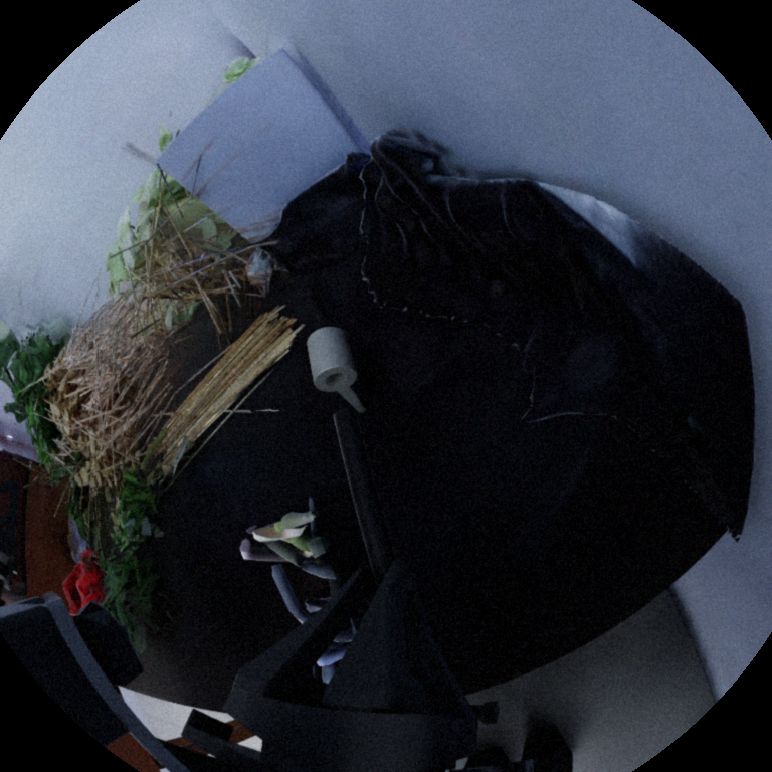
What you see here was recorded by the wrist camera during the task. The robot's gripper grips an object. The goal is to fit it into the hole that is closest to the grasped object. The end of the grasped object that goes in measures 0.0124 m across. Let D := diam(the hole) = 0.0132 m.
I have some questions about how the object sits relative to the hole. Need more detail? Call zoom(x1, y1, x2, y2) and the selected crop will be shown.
zoom(250, 320, 420, 490)
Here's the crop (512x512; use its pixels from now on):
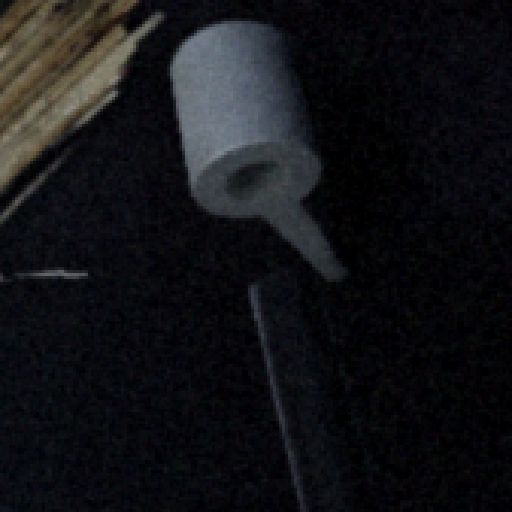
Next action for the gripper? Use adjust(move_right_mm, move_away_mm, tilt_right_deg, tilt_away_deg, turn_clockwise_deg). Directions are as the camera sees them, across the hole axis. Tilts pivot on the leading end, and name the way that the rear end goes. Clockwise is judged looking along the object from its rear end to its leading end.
adjust(-0.3, 2.0, 1, 0, 0)
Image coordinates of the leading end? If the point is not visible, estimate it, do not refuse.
[283, 283]
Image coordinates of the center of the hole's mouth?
[257, 181]
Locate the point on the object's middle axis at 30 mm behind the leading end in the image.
[322, 439]
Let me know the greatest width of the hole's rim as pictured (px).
68 px
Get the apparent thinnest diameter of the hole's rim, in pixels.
37 px
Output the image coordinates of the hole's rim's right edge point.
[291, 173]
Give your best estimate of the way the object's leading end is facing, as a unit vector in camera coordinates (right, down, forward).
[-0.27, -0.82, 0.50]
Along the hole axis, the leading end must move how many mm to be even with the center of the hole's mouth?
24 mm
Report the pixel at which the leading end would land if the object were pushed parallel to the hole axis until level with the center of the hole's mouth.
[257, 175]
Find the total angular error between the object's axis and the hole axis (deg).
1°
